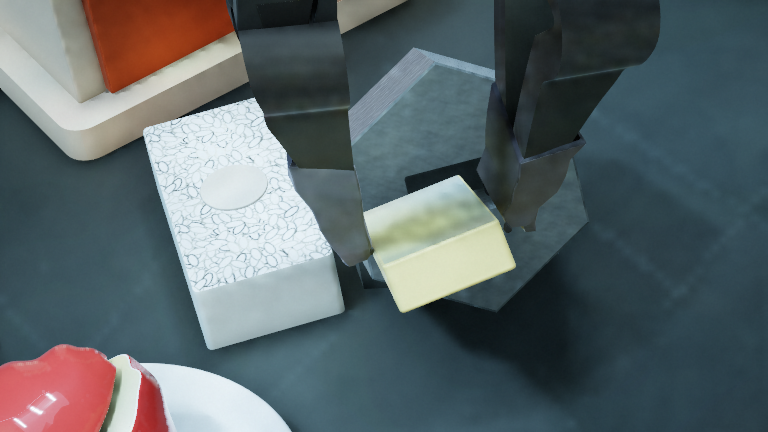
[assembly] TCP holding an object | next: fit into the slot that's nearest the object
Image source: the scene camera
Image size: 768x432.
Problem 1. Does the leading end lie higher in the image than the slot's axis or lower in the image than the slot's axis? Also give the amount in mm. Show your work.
Leading end at (416, 215), slot at (466, 188)
Gap along the axis ≈ 11.4 mm
Pushed straight in, it lands at (411, 209)
Its miss has a component of 20.3 px down in the image
Scale that way ≈ 4.2 px/mm
Offset = 20.3 / 4.2 = 4.8 mm
Answer: 4.8 mm lower
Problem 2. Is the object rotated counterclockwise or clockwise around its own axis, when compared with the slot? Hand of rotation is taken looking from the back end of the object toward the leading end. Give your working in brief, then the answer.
Across its leading end, its midline runs from (365, 236) to (467, 195)
Matched to the slot, that would run from (363, 229) to (469, 201)
So it's rolled about 7° counterclockwise
Answer: Counterclockwise
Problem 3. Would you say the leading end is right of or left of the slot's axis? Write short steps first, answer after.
Leading end at (416, 215), slot at (466, 188)
Gap along the axis ≈ 11.4 mm
Pushed straight in, it lands at (411, 209)
Its miss has a component of 54.5 px left
Scale that way ≈ 4.21 px/mm
Offset = 54.5 / 4.21 = 12.9 mm
Answer: Left
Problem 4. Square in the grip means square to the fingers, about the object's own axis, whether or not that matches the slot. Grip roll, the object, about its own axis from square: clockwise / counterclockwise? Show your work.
Across its leading end, its midline runs from (365, 236) to (467, 195)
Square in the fingers, that would run from (362, 223) to (470, 208)
So it's rolled about 14° counterclockwise
Answer: Counterclockwise
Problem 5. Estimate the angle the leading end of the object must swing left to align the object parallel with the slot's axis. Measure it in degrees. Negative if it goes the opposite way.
+1
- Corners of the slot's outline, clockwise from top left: (403, 177), (515, 148), (528, 199), (416, 228)
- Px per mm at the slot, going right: 4.2
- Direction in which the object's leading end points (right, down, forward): [-0.08, -0.14, 0.99]
